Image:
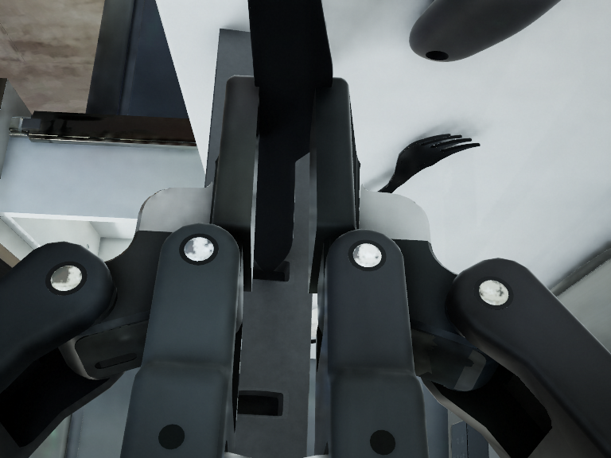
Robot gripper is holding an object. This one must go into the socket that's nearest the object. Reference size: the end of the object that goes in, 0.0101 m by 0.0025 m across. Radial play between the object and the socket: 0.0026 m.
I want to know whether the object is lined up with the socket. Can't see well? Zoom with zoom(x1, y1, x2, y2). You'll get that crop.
zoom(230, 210, 330, 310)
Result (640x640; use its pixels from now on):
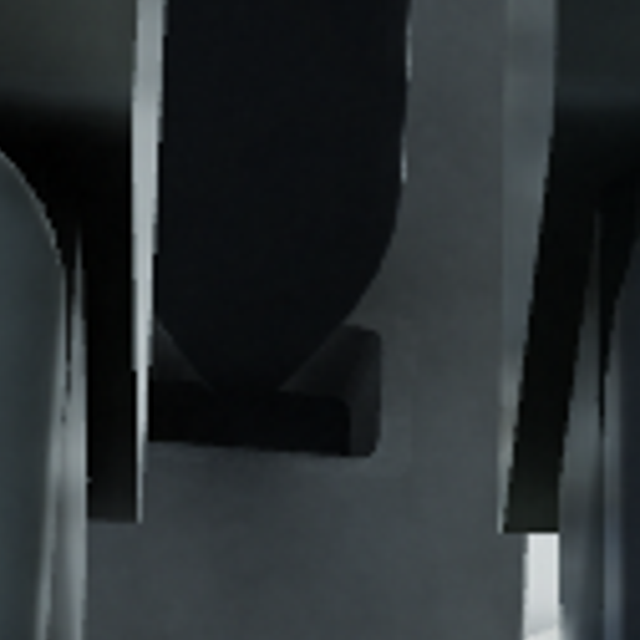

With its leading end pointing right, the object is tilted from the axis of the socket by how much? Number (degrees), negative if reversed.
5

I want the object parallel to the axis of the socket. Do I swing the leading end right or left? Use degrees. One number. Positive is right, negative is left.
-5

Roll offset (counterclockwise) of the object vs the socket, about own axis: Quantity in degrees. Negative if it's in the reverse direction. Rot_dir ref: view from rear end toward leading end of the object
2
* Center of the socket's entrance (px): [243, 380]
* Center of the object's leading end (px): [243, 376]
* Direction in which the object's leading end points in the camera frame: [-0.07, 0.34, 0.94]
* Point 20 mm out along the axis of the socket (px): [285, 270]
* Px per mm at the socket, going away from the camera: 17.4
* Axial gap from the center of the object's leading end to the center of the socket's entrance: 1.7 mm
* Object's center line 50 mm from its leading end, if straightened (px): [365, 59]
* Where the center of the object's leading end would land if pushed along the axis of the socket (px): [240, 385]
